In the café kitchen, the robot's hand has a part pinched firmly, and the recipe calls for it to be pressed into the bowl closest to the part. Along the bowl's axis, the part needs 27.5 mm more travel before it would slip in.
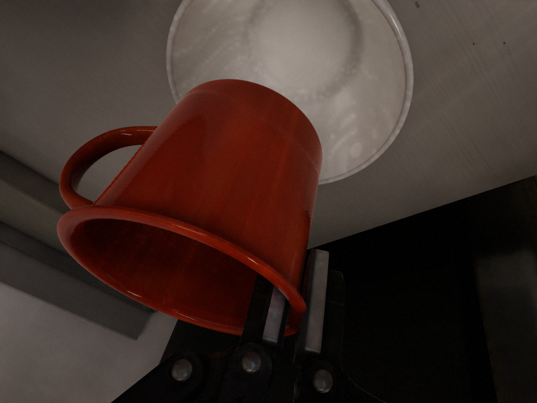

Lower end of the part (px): (247, 147)
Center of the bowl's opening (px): (280, 103)
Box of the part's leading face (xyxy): [177, 77, 321, 196]
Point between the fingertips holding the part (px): (304, 256)
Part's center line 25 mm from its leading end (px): (231, 181)
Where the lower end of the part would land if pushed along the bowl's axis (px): (260, 116)
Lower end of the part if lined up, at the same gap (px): (268, 134)
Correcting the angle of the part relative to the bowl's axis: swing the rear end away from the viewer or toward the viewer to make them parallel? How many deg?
2° toward
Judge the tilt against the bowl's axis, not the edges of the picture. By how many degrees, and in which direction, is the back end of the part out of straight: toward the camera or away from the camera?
2°, away from the camera
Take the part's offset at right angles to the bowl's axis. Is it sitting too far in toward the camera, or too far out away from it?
Too far out away from it
